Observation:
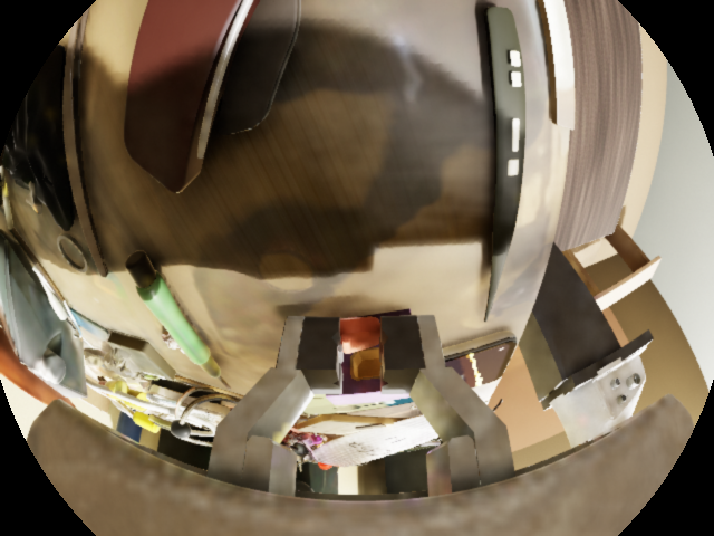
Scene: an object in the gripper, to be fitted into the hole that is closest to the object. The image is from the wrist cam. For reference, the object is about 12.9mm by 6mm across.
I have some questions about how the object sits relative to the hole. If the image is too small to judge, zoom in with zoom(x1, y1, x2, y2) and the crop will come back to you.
zoom(310, 310, 430, 430)
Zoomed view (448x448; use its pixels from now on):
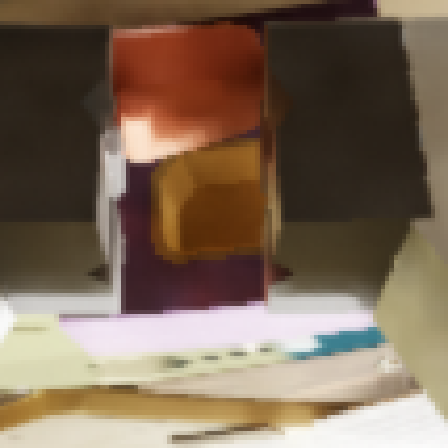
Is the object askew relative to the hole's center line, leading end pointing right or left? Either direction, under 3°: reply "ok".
left
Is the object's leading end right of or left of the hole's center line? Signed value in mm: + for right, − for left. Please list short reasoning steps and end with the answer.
Leading end at (190, 122), hole at (251, 194)
Gap along the axis ≈ 16.9 mm
Pushed straight in, it lands at (222, 200)
Its miss has a component of 30.0 px left
Scale that way ≈ 10.15 px/mm
Offset = 30.0 / 10.15 = 3.0 mm
Answer: -3.0
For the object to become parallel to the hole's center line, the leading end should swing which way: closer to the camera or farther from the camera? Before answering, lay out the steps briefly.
Leading end at (190, 122)
10 mm back along its center line: (179, 67)
If it were straight, that would be at (165, 61)
The difference has a component of 9.7 px closer to the camera
At about 10.9 px/mm, that's 9.7 / 10.9 = 0.9 mm
Its tail end leans asin(0.9 / 10) = 5° that way, so its leading end points farther from the camera
Answer: closer
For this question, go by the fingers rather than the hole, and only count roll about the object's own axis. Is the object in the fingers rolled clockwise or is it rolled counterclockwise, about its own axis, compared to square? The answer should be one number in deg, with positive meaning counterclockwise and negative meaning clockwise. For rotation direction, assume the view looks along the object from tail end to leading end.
+16
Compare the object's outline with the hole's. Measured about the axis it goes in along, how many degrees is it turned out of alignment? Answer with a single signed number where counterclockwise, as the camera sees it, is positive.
+13 degrees
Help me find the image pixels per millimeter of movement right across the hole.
10.2
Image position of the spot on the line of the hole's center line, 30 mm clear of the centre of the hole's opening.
(196, 31)
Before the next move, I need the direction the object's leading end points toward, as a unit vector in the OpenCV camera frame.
[0.09, 0.66, 0.74]
